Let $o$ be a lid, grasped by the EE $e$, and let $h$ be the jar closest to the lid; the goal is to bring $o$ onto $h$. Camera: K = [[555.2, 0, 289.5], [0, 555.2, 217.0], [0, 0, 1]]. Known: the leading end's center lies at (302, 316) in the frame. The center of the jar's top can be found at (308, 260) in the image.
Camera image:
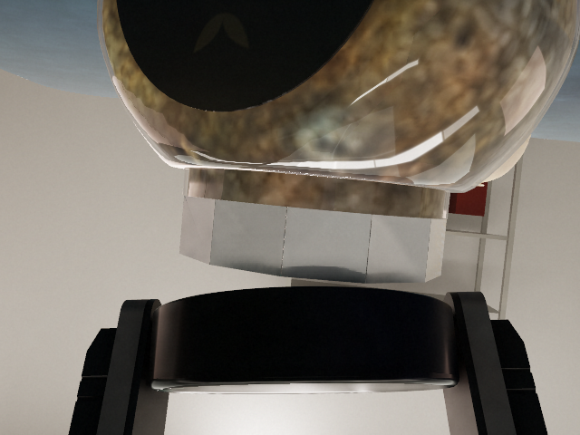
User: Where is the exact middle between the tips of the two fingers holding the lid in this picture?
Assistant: (302, 318)

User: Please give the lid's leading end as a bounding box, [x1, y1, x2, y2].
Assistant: [154, 285, 451, 335]

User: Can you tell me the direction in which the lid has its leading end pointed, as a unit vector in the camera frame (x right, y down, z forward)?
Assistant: [-0.01, -0.94, 0.33]

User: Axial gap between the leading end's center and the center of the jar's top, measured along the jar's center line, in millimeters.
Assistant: 12.0 mm

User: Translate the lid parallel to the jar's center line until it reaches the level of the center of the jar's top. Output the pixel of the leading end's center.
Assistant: (307, 261)

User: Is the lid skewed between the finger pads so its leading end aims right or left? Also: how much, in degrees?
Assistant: 0.2° right

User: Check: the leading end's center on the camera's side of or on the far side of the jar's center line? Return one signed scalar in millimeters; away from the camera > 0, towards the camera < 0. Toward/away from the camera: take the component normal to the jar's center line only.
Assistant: -2.5

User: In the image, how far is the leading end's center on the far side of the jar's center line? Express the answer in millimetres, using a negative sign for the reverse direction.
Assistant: -2.5

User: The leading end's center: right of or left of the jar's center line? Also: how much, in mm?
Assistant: 0.3 mm left

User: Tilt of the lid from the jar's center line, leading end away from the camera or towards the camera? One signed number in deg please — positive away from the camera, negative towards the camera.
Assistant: 21.6
